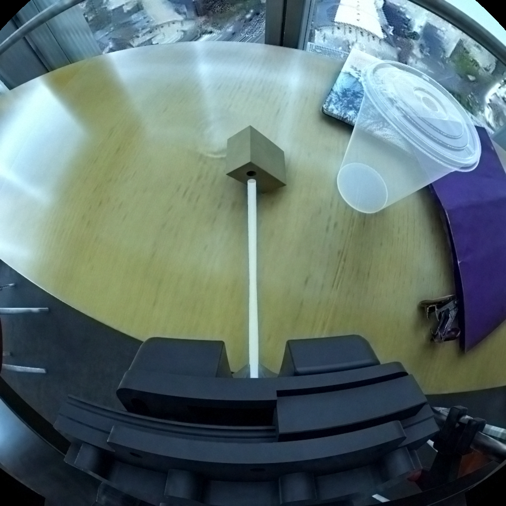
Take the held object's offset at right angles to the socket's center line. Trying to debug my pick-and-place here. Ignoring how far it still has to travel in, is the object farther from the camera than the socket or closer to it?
Farther
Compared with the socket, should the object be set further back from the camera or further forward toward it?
Further forward
